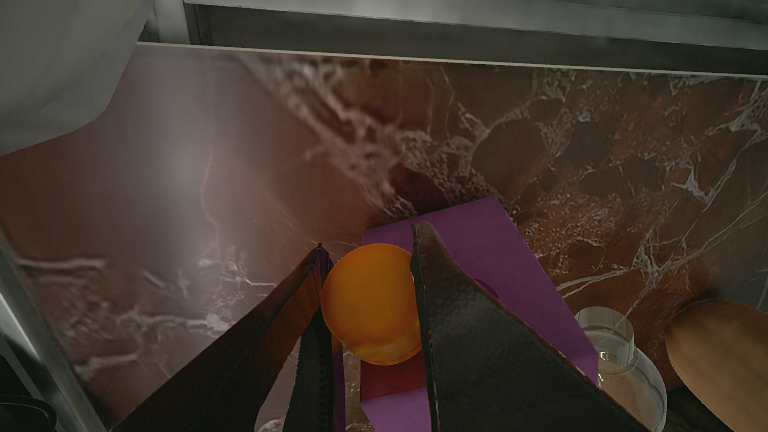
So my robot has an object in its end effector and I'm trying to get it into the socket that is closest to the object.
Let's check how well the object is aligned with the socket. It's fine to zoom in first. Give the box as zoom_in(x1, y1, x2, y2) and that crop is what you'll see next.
zoom_in(270, 112, 590, 432)
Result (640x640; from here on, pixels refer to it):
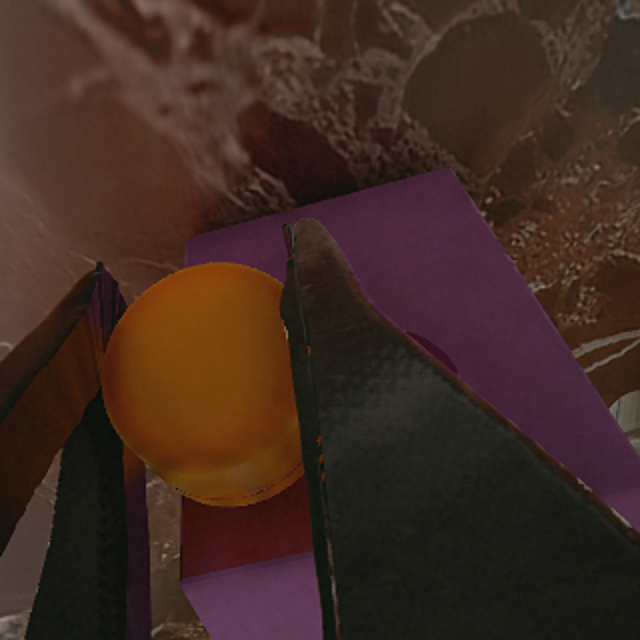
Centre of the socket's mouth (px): (360, 397)
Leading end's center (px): (234, 401)
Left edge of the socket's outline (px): (266, 429)
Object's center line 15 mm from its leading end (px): (206, 360)
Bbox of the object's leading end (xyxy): [140, 311, 334, 507]
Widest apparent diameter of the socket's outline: 201 px
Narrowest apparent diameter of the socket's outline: 157 px
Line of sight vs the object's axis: 26 deg
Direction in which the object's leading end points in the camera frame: [0.26, 0.58, 0.77]
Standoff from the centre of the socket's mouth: 9.3 mm
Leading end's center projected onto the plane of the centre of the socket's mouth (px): (251, 440)
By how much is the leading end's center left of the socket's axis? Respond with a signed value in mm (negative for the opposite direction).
18.7
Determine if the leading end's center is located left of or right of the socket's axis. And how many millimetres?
Left, 18.7 mm
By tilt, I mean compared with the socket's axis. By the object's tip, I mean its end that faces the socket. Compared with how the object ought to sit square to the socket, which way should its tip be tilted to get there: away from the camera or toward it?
Toward it
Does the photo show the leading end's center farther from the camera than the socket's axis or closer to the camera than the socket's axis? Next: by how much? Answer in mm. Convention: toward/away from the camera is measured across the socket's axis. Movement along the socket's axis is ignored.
Closer, 0.9 mm
